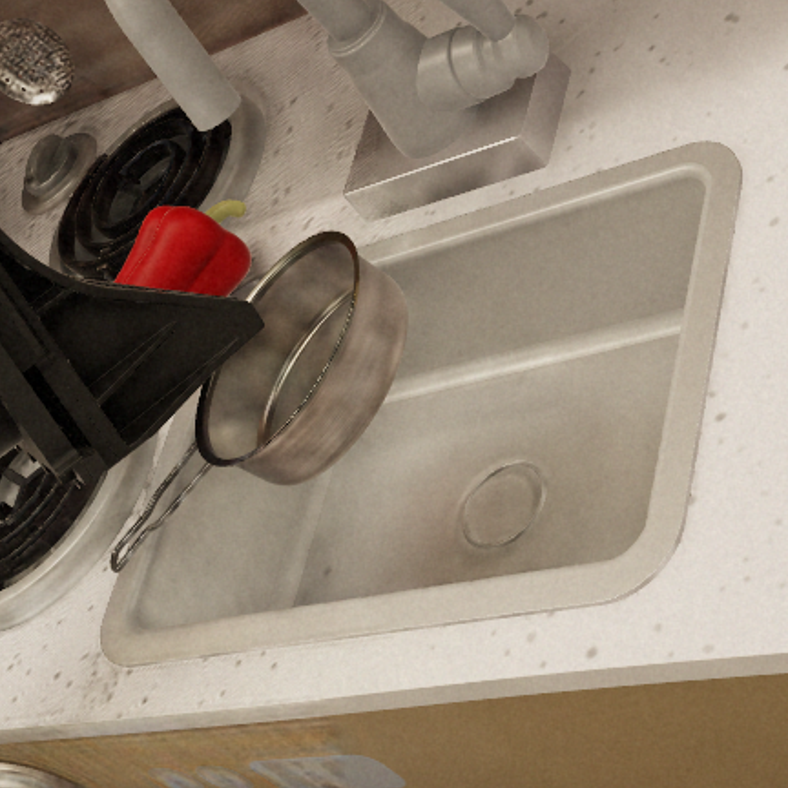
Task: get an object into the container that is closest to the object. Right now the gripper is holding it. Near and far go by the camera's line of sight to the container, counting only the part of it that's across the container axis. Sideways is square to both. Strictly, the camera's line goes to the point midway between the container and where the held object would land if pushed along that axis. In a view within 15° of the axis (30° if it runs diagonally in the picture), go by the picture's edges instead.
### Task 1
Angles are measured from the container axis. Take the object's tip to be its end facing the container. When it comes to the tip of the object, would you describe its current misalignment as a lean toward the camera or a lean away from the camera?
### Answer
Toward

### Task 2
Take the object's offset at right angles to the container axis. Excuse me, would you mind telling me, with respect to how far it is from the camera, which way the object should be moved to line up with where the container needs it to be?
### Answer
Nearer the camera

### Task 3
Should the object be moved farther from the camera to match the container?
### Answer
No

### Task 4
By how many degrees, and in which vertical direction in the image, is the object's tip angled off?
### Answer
10° up
